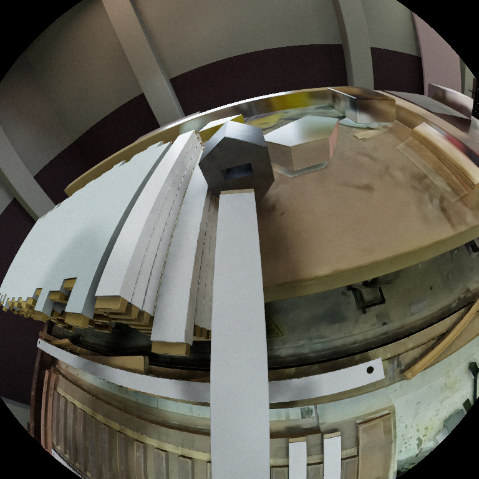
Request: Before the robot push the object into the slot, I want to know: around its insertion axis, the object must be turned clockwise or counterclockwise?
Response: Counterclockwise
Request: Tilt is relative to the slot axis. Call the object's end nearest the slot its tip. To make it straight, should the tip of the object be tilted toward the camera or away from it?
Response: The tip should be tilted 4° away from the camera.
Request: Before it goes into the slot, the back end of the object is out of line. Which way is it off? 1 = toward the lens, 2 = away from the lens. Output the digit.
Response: 2
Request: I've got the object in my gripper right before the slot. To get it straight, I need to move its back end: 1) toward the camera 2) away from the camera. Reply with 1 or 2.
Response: 1
